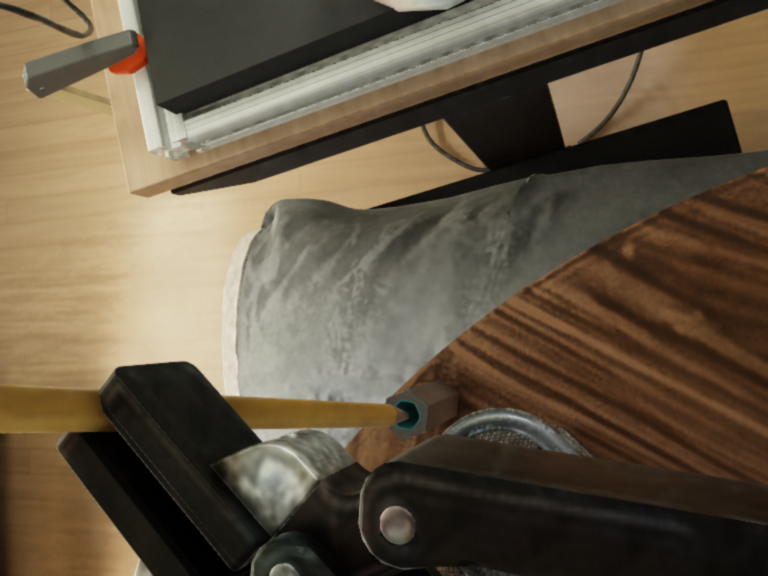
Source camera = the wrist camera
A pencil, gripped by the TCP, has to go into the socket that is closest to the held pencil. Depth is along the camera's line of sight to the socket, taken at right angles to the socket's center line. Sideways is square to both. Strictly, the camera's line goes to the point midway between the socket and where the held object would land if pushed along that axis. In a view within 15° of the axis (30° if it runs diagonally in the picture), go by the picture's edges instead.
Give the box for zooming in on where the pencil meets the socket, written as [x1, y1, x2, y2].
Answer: [360, 370, 460, 470]
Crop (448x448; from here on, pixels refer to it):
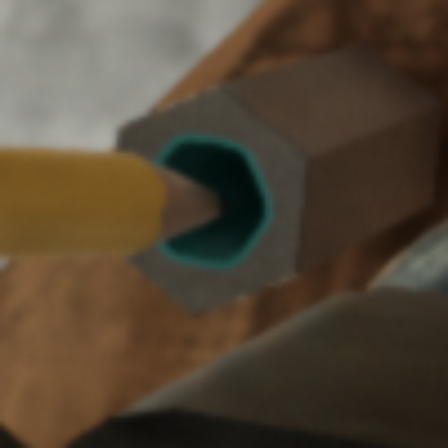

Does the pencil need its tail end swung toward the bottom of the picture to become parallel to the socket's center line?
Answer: yes

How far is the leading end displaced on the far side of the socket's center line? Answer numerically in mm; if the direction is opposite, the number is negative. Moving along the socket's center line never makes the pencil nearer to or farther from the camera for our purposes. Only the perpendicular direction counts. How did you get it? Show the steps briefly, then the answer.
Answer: Leading end at [224, 205], socket at [205, 201]
Gap along the axis ≈ 3.4 mm
Pushed straight in, it lands at [237, 200]
Its miss has a component of 30.3 px nearer to the camera
Scale that way ≈ 12.54 px/mm
Offset = 30.3 / 12.54 = 2.4 mm
Final answer: -2.4

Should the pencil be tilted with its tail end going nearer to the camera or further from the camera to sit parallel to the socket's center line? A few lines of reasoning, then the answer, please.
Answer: Leading end at [224, 205]
20 mm back along its center line: [103, 203]
If it were straight, that would be at [139, 241]
The difference has a component of 20.6 px further from the camera
At about 13.72 px/mm, that's 20.6 / 13.72 = 1.5 mm
Its tail end leans asin(1.5 / 20) = 4° that way, so its leading end points nearer to the camera
Final answer: nearer
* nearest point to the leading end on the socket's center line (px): [192, 206]
